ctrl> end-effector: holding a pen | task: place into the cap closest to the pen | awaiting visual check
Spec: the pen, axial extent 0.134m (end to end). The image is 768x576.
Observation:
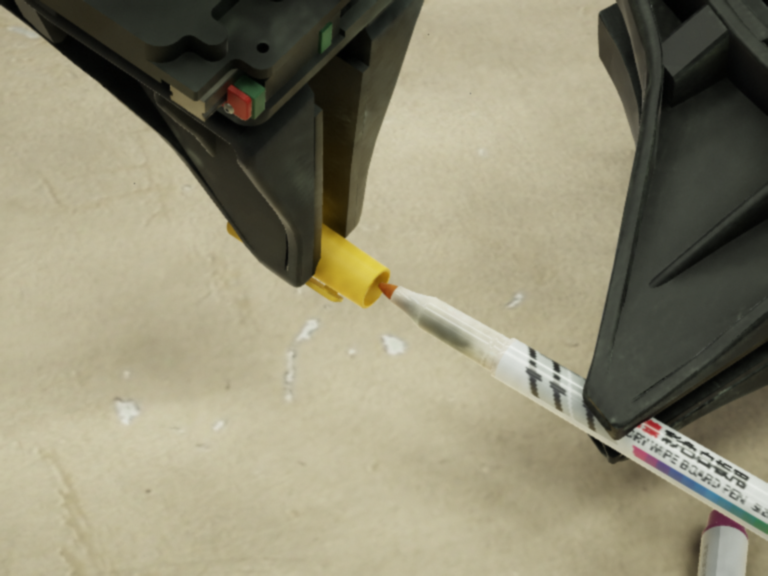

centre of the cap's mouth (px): x=376, y=288
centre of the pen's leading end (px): x=379, y=284
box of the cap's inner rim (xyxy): [363, 271, 388, 306]
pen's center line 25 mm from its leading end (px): x=470, y=337
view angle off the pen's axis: 72 deg
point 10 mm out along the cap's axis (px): x=411, y=312
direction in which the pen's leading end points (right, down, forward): [-0.82, -0.48, 0.31]

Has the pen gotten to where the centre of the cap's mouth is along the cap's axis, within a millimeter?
yes
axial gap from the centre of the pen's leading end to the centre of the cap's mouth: 0.4 mm
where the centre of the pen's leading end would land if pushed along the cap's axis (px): x=377, y=283

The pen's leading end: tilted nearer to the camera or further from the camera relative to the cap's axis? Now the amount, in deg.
0 deg

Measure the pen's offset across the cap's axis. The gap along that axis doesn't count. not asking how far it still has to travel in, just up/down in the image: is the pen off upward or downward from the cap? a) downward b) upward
b

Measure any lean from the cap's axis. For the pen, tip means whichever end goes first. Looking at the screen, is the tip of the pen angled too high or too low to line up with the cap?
Too low

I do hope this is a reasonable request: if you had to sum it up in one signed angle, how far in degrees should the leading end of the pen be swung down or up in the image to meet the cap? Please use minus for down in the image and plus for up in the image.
+3°
